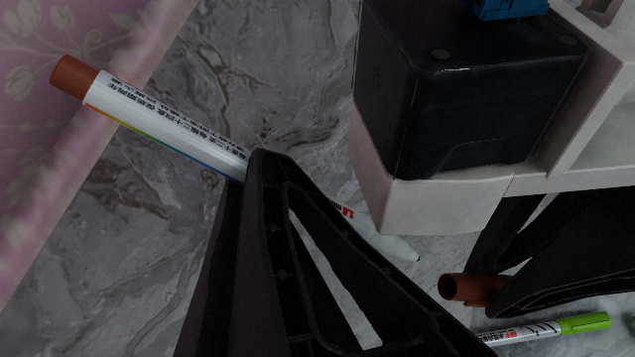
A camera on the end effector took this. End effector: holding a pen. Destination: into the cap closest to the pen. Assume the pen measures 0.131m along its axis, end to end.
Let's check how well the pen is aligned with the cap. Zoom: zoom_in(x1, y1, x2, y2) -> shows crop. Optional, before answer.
zoom_in(310, 180, 460, 330)
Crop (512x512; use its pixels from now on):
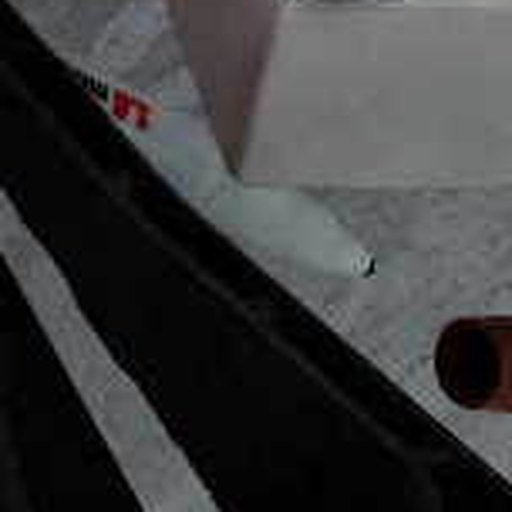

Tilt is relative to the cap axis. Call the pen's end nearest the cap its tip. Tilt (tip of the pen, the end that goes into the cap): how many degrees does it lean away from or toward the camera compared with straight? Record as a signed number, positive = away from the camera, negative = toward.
7°

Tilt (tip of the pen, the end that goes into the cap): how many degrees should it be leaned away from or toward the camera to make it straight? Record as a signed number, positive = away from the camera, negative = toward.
-7°

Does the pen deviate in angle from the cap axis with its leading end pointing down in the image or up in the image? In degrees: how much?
16 degrees down

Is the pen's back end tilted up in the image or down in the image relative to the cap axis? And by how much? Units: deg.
16 degrees up

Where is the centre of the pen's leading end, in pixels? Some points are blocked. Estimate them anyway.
[372, 270]

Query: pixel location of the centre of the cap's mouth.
[466, 362]

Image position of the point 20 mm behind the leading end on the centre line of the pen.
[252, 207]

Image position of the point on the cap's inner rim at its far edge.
[437, 360]

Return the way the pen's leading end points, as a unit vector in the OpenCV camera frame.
[0.77, 0.44, 0.47]

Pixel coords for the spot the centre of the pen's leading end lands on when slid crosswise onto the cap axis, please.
[363, 359]

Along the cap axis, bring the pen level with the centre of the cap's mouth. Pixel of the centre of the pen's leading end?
[474, 277]
